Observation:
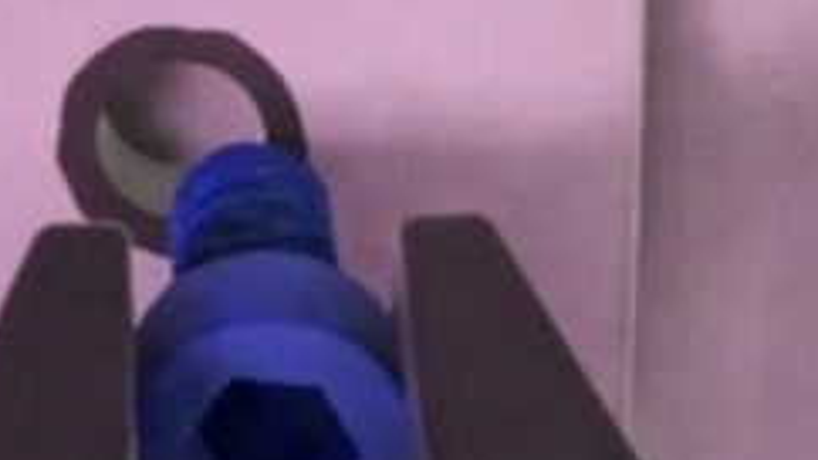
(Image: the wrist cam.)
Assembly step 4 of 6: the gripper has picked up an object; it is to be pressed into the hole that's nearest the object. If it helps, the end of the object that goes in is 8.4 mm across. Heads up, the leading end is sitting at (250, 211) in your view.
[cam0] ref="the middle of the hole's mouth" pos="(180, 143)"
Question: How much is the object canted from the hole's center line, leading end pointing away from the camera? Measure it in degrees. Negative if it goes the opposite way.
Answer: -3

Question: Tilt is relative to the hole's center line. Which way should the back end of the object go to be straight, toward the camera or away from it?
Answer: Toward the camera, by 3°.

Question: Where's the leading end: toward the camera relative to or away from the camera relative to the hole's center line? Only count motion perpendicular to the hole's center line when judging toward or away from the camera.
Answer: away

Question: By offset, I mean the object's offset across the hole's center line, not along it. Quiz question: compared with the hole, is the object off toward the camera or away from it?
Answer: Away from it

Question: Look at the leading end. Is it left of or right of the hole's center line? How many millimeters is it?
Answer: 3.6 mm right

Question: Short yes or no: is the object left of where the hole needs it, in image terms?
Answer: No
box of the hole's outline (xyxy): [95, 62, 265, 223]
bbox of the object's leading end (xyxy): [171, 137, 329, 284]
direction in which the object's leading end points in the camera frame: [-0.02, -0.40, 0.92]
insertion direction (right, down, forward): [-0.02, -0.35, 0.94]
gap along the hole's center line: 1.0 mm
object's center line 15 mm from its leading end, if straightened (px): (254, 313)
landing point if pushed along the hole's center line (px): (250, 205)
